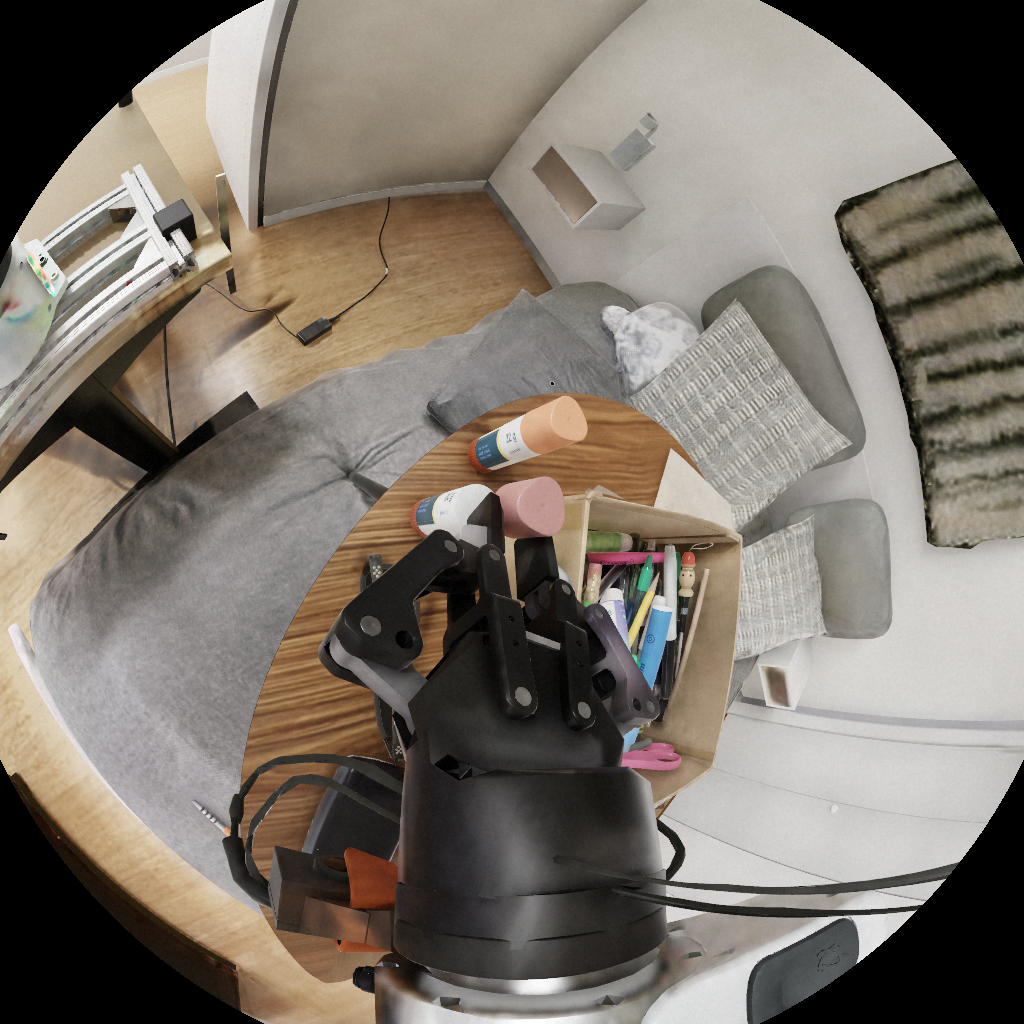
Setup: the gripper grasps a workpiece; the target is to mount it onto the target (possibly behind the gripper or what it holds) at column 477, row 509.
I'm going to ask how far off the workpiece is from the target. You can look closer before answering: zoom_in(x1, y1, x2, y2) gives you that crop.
zoom_in(420, 420, 590, 590)
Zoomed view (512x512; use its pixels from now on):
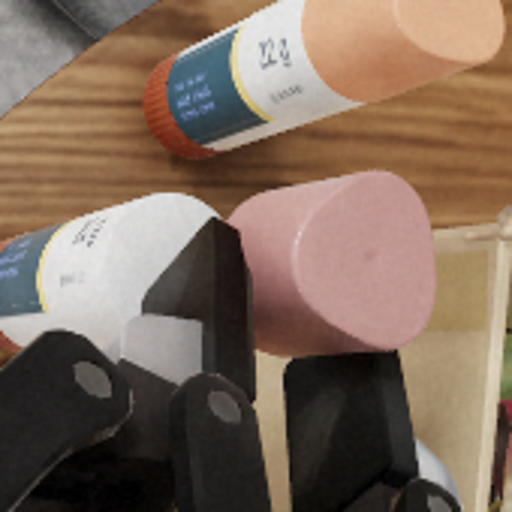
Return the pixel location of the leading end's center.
(286, 273)
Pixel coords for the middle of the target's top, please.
(174, 269)
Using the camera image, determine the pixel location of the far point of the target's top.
(241, 259)
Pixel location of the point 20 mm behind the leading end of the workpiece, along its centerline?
(356, 262)
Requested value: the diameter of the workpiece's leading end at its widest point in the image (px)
168 px
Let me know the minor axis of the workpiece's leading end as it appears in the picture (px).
142 px
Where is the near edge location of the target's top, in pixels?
(103, 280)
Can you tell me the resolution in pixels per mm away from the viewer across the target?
5.1
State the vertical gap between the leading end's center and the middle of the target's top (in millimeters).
19 mm
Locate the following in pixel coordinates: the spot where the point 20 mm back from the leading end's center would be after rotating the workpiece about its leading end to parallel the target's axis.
(357, 263)
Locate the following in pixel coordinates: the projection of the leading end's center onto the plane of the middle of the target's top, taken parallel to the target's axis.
(229, 281)
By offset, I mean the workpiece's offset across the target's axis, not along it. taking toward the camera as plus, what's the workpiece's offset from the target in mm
-11 mm
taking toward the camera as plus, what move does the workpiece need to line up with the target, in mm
+11 mm
